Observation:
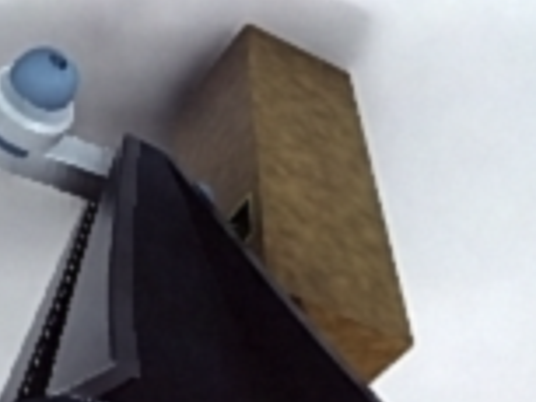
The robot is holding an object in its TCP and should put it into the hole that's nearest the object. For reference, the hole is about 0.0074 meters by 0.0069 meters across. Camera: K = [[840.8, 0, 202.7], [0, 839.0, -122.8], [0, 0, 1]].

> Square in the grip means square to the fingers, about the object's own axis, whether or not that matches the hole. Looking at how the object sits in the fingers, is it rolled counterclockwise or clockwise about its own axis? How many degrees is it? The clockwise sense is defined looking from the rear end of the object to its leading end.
Hard to tell from this view: somewhere between 14 degrees clockwise and 25 degrees counterclockwise. A closer look or another angle would help.
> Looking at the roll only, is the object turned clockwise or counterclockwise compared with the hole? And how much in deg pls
Unclear from this view: probably between 8 degrees clockwise and 30 degrees counterclockwise. I'd look again from closer, or from another side.
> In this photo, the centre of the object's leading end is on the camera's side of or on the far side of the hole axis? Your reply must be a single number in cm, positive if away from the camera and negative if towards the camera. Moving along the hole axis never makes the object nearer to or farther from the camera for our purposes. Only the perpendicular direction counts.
-0.19
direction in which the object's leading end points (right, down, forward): [0.84, 0.46, 0.30]
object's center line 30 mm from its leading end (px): x=40, y=148
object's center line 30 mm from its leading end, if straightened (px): x=39, y=144
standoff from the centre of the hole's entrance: 0.76 cm
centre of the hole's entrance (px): x=238, y=227
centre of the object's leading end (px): x=204, y=214
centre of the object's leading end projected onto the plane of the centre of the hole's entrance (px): x=243, y=230
